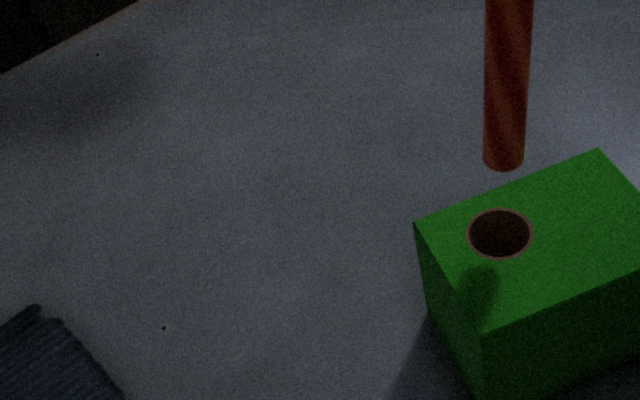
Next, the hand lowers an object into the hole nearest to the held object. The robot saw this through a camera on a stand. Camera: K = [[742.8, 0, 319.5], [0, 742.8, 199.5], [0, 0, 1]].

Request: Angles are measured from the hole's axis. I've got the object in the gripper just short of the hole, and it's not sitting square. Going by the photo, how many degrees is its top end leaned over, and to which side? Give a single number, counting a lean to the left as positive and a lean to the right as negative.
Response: -3°

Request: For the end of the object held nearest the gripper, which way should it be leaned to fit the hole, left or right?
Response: left

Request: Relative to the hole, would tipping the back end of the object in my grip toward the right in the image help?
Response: No

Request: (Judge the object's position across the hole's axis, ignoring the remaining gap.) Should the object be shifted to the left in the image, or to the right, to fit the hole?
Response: It should be shifted to the left.

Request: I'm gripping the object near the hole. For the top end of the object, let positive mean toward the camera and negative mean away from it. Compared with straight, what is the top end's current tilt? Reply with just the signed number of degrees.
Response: -4

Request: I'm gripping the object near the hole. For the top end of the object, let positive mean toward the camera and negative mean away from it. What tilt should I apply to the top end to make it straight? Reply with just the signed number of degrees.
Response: 4

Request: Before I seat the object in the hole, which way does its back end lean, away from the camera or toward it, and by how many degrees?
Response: Away from the camera, by 4 degrees.

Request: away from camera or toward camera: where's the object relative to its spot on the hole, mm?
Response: away from camera, 3 mm

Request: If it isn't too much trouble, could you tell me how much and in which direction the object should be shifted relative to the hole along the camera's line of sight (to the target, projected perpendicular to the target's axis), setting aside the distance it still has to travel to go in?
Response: 3 mm toward the camera

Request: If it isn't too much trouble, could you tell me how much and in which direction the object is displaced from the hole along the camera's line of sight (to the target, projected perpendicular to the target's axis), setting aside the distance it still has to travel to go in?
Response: 3 mm away from the camera
